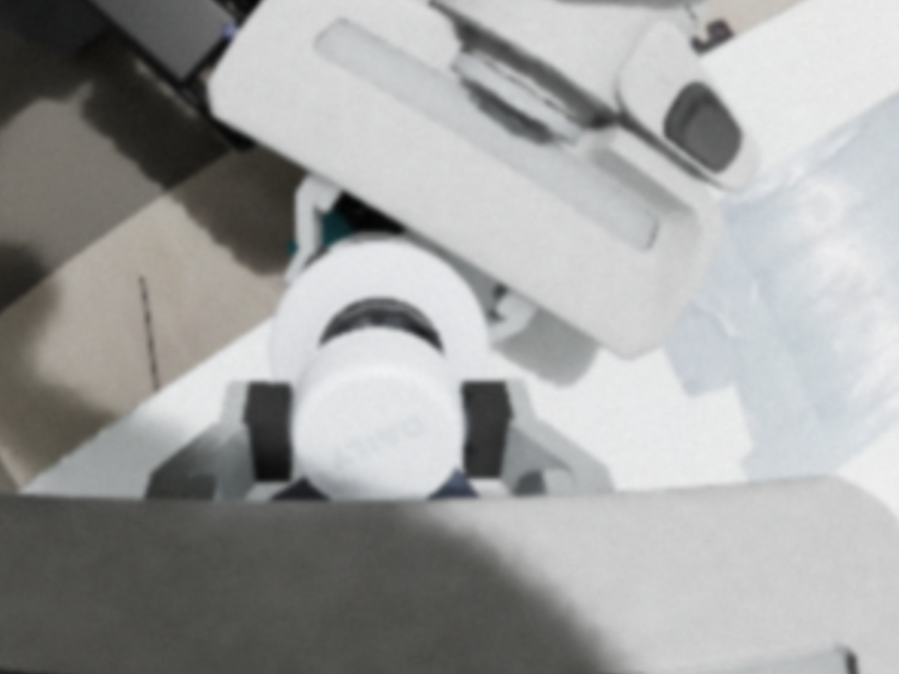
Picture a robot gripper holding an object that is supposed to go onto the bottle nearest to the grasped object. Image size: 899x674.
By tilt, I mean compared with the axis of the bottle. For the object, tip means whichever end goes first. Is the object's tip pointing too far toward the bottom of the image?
No

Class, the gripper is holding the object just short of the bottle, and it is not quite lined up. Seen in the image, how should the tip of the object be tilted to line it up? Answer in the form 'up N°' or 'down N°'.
down 14°

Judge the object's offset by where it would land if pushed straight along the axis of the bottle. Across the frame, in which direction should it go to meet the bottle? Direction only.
right

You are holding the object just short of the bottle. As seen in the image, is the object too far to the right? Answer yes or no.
No

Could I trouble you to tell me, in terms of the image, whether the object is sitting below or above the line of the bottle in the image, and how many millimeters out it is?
Below, 5 mm

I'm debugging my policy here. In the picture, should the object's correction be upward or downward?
Upward
